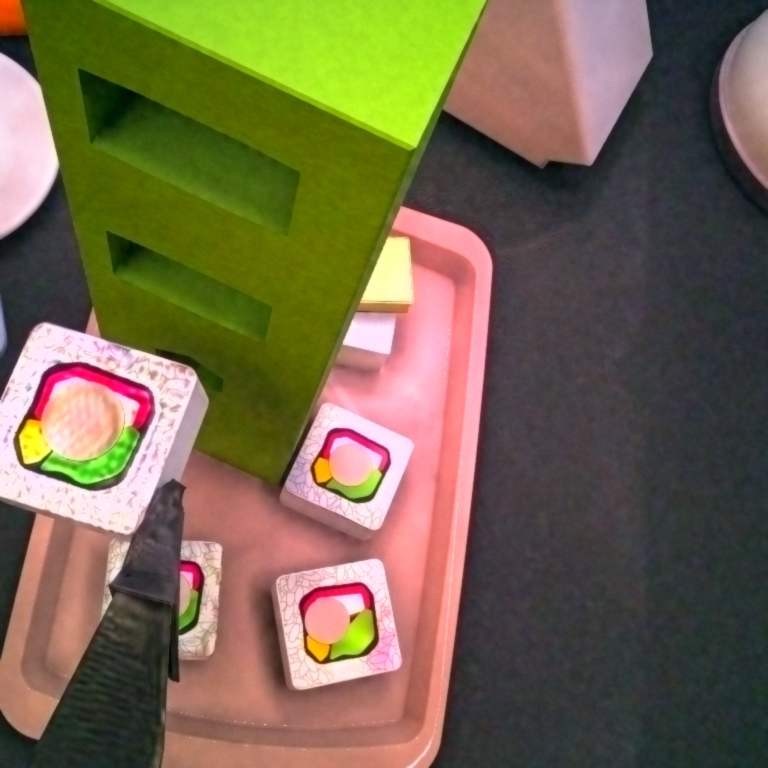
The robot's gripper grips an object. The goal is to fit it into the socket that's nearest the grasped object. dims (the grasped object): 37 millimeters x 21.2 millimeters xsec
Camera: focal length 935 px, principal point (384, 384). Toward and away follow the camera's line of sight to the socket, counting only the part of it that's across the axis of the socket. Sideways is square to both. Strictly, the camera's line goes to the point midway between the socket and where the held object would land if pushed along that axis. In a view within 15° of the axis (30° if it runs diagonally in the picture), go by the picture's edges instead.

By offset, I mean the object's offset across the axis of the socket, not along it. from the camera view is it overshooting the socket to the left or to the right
to the left
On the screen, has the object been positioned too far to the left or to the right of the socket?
It has been positioned too far to the left.
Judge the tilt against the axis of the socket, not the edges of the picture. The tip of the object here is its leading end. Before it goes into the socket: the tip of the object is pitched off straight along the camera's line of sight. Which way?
Toward the lens
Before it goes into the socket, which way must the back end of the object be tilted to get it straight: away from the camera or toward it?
The back end must be tilted 4° toward the camera.
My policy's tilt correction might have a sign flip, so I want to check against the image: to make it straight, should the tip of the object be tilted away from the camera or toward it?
The tip should be tilted away from the camera.
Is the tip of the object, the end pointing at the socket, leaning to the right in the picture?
No
